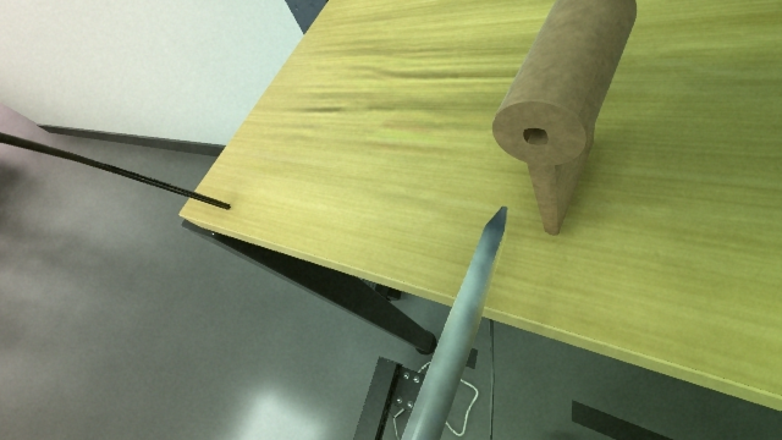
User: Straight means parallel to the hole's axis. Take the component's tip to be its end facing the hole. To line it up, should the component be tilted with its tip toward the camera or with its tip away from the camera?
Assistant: Tilt it 3° with its tip toward the camera.

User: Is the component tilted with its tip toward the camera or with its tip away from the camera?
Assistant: It's tilted 3° with its tip away from the camera.

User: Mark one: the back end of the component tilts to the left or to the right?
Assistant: right

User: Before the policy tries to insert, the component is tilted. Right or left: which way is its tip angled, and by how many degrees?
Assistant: Left, 4 degrees
